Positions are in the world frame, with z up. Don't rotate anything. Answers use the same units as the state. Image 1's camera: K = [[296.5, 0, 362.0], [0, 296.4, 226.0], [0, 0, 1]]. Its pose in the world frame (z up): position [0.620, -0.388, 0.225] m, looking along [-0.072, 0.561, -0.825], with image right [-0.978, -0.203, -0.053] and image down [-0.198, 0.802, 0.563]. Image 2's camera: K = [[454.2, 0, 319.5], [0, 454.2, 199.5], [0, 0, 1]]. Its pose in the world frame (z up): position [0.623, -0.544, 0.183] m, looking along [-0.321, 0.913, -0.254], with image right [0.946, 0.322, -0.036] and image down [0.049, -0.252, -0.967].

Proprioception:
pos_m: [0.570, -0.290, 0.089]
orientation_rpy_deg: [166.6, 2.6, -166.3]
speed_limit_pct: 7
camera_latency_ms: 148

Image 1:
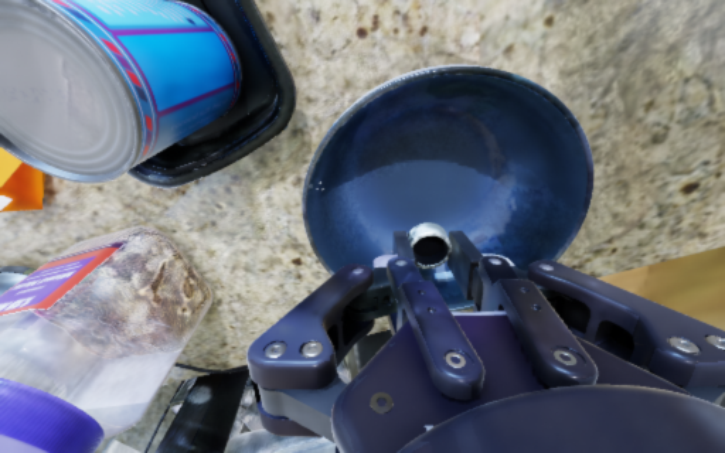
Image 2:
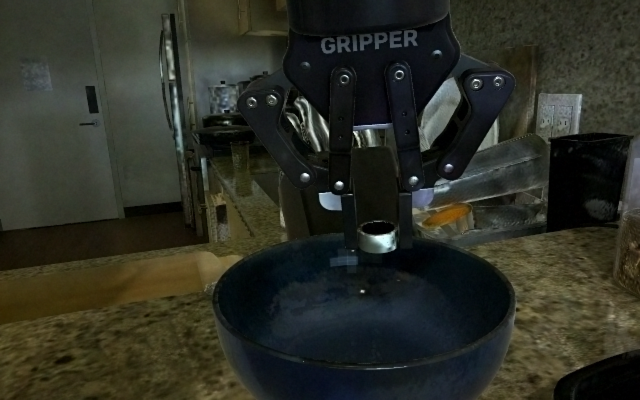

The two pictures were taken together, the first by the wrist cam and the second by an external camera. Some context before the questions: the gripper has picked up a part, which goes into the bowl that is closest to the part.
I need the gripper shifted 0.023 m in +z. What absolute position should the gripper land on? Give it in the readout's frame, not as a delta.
[0.570, -0.290, 0.112]
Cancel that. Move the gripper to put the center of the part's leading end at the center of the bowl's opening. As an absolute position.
[0.558, -0.289, 0.066]
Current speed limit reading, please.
7%
